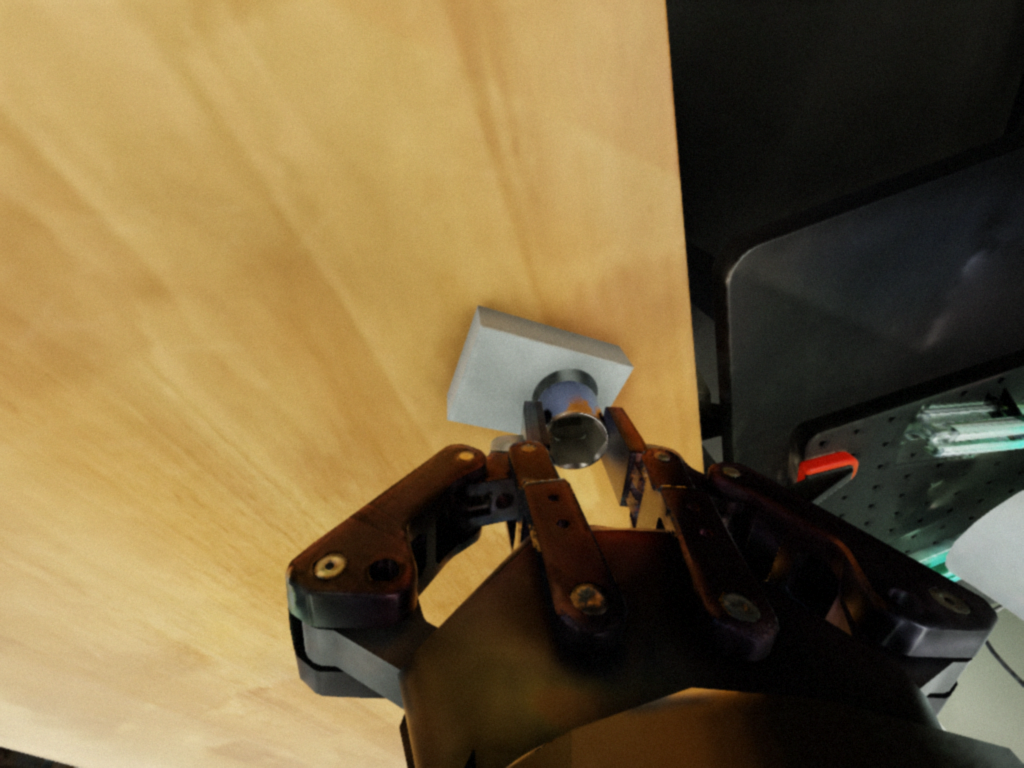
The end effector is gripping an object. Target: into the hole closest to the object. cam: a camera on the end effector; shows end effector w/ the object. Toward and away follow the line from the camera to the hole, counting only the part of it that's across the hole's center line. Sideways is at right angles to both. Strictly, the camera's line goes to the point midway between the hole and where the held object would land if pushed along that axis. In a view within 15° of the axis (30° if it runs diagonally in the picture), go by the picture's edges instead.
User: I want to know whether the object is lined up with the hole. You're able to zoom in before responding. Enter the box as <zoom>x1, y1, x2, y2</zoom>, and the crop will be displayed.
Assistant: <zoom>480, 340, 620, 480</zoom>
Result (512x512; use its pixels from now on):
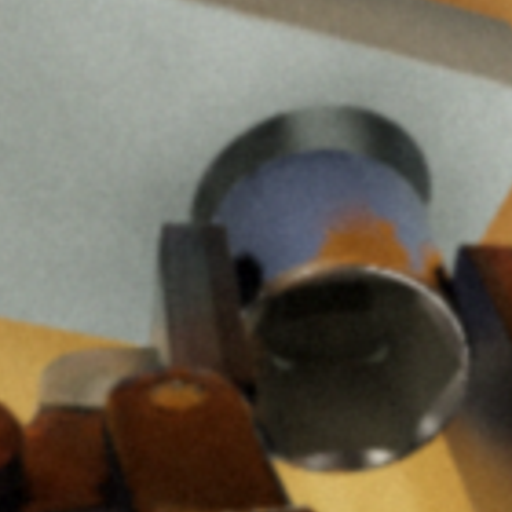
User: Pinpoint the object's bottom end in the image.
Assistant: [317, 241]
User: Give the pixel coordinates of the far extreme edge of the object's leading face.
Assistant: [349, 328]
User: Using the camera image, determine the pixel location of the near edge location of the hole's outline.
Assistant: [275, 115]
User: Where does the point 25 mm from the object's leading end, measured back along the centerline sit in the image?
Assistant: [341, 359]
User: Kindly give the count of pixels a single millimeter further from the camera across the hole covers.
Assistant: 6.4
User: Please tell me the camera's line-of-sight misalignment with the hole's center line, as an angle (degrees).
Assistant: 38.8 degrees
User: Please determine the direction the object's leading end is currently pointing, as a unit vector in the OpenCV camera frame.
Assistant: [0.01, -0.46, 0.89]
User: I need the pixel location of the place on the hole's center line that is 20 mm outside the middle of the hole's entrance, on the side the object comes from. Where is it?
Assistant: [352, 312]
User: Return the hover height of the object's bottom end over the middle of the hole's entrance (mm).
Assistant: 5 mm
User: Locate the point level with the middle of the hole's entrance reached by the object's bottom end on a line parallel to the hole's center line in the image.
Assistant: [308, 219]
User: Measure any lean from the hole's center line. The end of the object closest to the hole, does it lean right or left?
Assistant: It leans right.
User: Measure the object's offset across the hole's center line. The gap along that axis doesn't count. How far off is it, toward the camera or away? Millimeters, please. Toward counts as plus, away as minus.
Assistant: -1 mm
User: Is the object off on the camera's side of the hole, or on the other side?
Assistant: the other side
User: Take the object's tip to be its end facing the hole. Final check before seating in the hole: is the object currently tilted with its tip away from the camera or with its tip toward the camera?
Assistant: It is tilted with its tip 9.6° away from the camera.
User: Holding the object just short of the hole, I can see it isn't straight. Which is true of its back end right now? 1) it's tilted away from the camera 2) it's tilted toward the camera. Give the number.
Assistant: 2
